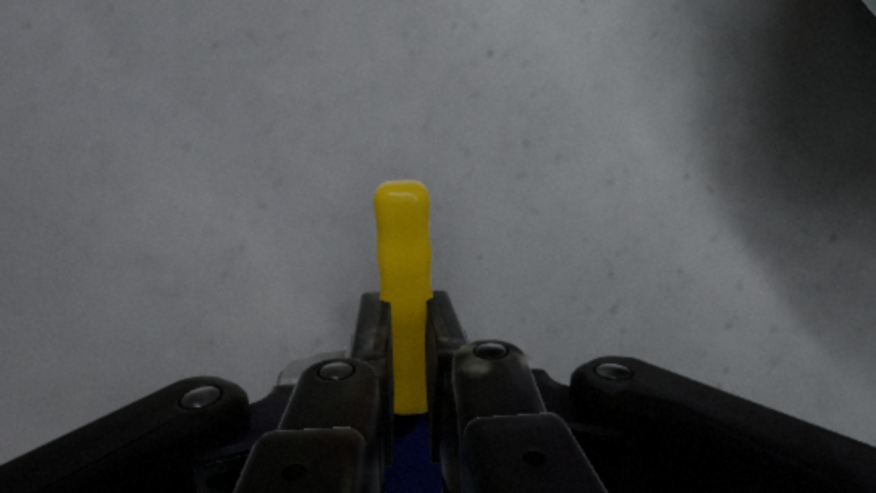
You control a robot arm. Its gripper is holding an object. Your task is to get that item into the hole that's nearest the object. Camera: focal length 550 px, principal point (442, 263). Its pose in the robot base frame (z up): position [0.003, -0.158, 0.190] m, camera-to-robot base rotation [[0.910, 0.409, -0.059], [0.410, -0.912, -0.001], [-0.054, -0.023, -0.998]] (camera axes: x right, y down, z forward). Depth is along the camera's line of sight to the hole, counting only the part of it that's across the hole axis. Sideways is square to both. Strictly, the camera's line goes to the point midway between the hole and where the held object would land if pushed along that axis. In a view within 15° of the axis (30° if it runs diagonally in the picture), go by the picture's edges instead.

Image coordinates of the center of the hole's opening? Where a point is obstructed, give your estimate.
(387, 416)

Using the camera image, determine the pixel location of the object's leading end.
(411, 406)

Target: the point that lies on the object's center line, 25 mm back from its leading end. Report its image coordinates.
(406, 307)

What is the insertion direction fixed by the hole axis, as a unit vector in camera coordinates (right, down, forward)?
[0.26, 0.83, 0.49]

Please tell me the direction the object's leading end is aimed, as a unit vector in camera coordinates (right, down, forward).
[0.03, 0.95, 0.30]

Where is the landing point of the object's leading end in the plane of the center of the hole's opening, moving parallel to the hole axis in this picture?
(413, 410)

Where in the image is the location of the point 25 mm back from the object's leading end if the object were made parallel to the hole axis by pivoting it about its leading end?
(377, 323)

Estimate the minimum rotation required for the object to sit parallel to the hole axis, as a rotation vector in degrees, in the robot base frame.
[14, 2, 13]

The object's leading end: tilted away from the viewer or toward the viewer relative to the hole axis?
toward

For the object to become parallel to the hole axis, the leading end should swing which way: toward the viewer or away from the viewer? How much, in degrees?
8° away

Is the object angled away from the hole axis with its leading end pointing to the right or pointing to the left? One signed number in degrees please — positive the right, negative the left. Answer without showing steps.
-17

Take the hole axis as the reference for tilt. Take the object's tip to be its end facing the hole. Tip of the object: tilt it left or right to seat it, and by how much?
Right by 17°

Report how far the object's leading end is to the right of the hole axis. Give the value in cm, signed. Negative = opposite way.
0.6

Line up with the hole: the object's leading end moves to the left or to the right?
left

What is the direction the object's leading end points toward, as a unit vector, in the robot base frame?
[0.40, -0.86, -0.32]

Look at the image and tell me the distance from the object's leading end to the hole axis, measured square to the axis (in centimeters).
0.6
